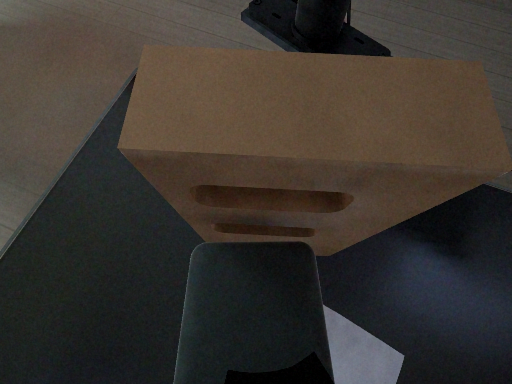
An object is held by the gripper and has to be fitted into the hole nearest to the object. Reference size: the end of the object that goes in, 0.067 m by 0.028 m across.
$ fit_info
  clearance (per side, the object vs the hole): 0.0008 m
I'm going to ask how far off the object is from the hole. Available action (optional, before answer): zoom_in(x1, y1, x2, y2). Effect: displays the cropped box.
zoom_in(80, 114, 350, 384)
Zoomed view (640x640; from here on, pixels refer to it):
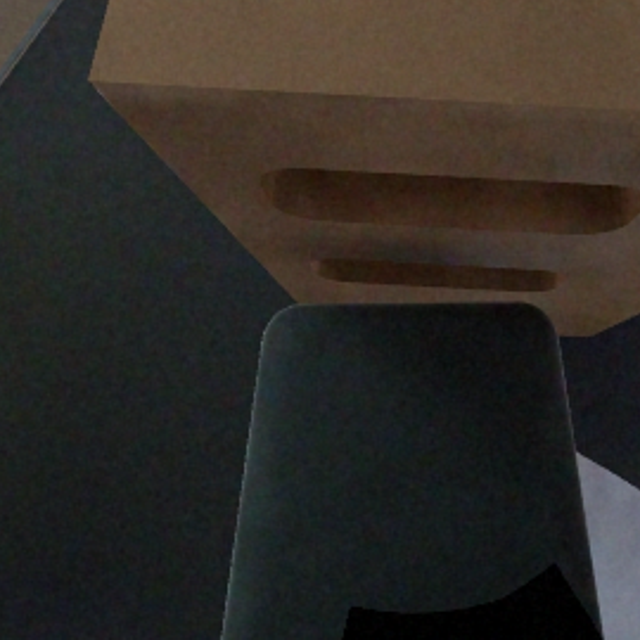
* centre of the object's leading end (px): (410, 315)
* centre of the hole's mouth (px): (437, 276)
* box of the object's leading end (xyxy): [282, 295, 538, 333]
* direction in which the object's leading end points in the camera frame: [-0.01, -0.80, 0.59]
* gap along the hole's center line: 14 mm
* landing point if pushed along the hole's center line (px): (413, 259)
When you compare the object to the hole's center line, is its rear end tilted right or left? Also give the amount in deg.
right, 4°
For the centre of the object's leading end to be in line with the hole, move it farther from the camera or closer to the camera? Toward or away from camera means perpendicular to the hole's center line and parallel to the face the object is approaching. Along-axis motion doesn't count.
farther
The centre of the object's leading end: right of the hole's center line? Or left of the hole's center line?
left
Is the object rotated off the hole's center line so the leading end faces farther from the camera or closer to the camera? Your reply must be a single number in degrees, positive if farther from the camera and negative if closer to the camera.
+16
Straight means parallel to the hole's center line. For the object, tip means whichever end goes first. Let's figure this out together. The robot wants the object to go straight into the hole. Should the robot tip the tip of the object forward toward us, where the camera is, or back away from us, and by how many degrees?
Forward toward us, 16 degrees.
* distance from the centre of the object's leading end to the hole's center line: 20 mm
